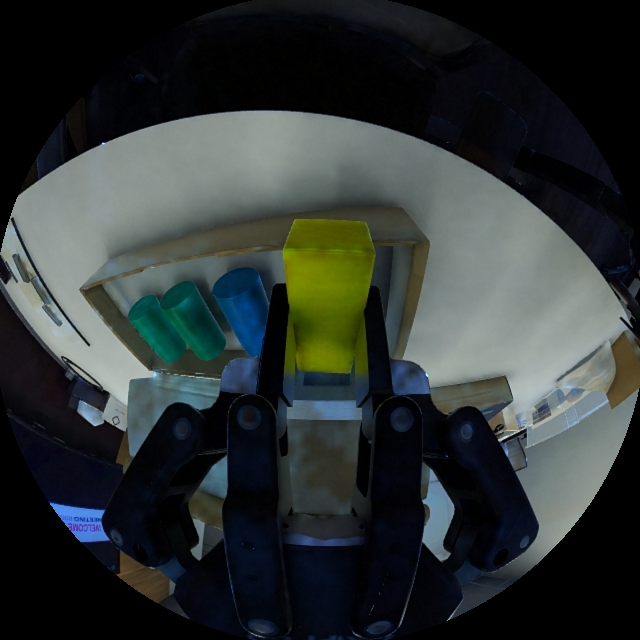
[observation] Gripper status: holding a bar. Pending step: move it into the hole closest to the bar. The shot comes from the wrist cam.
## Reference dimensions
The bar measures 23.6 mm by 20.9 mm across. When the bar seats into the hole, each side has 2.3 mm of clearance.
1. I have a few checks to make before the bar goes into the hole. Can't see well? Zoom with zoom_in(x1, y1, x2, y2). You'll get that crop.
zoom_in(200, 200, 440, 440)
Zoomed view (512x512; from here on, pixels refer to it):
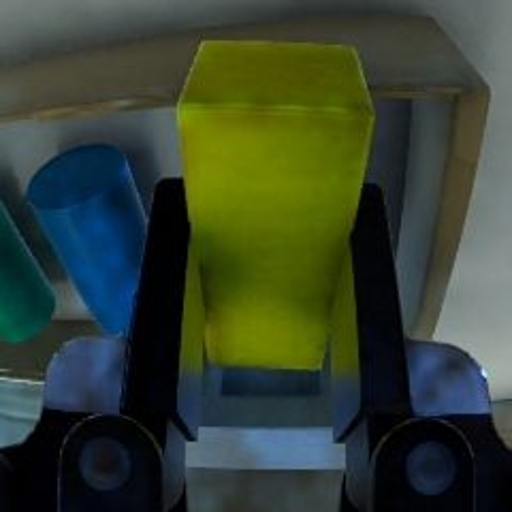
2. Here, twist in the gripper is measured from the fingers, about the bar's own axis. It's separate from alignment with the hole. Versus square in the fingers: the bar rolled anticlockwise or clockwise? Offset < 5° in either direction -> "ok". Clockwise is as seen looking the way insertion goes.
ok
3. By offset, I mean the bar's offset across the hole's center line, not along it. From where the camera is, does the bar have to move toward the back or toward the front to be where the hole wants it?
back
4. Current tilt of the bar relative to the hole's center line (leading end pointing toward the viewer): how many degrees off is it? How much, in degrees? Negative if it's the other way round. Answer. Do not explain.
-1.8
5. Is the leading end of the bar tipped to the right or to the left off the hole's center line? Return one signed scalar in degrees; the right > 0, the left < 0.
-6.3
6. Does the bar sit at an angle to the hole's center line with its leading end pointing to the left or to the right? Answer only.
Left
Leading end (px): (266, 328)
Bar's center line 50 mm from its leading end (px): (275, 132)
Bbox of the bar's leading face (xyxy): [207, 288, 320, 372]
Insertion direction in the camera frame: [0.10, 0.68, 0.73]
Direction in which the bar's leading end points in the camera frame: [-0.01, 0.67, 0.74]
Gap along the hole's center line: 18.2 mm
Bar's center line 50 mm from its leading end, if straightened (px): (236, 130)
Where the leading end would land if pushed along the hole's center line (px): (272, 369)
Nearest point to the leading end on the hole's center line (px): (259, 309)
